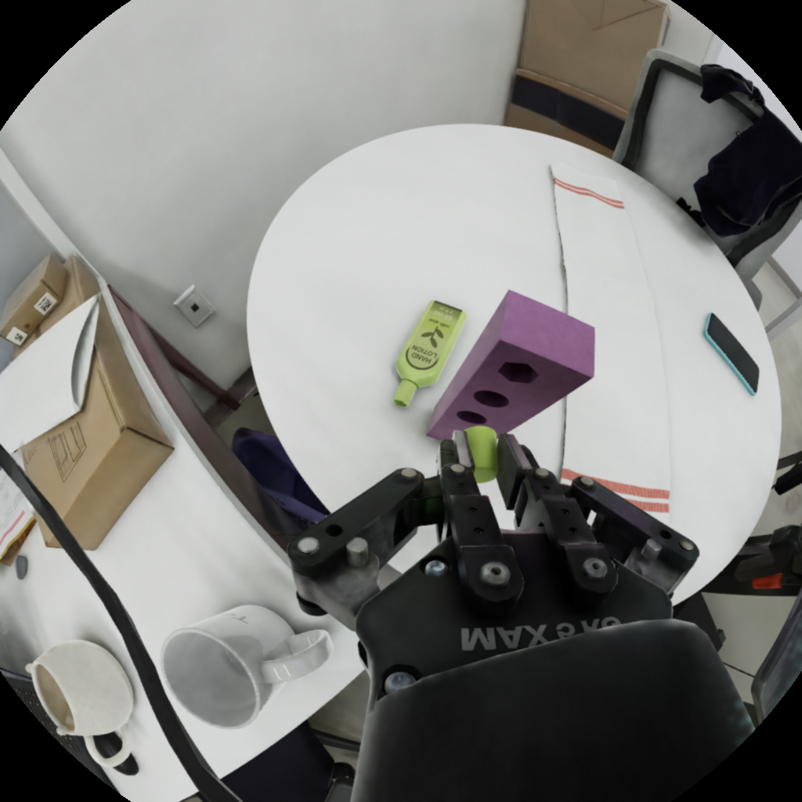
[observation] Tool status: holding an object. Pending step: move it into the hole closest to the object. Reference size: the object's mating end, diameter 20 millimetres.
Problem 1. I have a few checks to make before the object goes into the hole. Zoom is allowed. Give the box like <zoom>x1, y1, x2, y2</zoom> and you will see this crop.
<zoom>400, 370, 570, 540</zoom>
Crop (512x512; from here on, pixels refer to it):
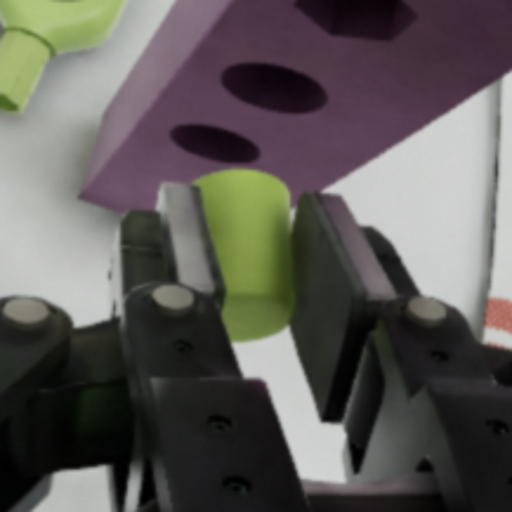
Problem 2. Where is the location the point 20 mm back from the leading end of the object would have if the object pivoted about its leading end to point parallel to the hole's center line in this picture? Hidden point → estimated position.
[207, 305]
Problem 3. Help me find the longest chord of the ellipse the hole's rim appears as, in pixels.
109 px
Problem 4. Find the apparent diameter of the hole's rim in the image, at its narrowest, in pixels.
45 px
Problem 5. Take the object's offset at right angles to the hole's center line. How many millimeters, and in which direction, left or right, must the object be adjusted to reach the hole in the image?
2.5 mm, right
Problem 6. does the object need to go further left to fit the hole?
no
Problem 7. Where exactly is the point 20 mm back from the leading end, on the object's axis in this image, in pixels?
[240, 299]
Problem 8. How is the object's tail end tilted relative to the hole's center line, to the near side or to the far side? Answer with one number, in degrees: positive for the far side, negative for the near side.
-15
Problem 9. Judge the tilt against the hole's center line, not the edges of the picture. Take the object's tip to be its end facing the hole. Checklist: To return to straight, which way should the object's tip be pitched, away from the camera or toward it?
The tip should be pitched 15° toward the camera.
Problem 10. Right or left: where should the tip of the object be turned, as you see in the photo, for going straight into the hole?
right
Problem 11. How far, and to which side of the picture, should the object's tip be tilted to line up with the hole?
15° to the right
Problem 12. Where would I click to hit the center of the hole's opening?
[273, 89]
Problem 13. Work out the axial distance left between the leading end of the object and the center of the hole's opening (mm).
24.0 mm
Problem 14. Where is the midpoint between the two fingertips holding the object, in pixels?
[240, 238]
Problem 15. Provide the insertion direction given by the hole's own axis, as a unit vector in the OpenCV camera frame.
[0.30, -0.89, 0.34]
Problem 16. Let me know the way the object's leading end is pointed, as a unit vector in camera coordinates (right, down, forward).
[0.07, -0.78, 0.62]
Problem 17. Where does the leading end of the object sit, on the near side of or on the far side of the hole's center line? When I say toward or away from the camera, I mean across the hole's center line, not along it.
near side
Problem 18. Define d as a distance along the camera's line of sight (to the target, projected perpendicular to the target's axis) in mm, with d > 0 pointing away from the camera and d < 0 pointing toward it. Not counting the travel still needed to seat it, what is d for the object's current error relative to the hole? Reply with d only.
-3.5
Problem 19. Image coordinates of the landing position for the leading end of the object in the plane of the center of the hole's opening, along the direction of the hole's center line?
[262, 78]
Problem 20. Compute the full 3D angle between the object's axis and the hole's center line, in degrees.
21°
